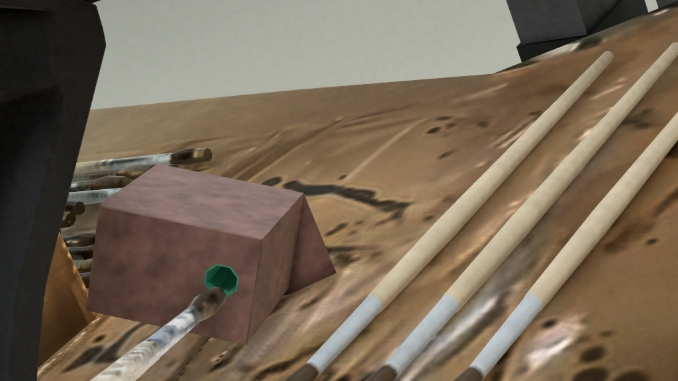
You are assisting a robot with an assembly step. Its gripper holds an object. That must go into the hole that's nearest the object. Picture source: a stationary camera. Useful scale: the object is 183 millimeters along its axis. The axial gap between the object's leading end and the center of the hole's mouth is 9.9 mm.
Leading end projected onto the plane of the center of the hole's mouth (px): (227, 283)
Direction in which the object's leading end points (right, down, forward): [0.22, -0.17, 0.96]
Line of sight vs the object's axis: 22°
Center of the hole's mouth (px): (221, 280)
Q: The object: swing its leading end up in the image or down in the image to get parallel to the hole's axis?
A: Up
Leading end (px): (216, 295)
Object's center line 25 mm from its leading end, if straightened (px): (185, 330)
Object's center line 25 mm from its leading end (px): (180, 325)
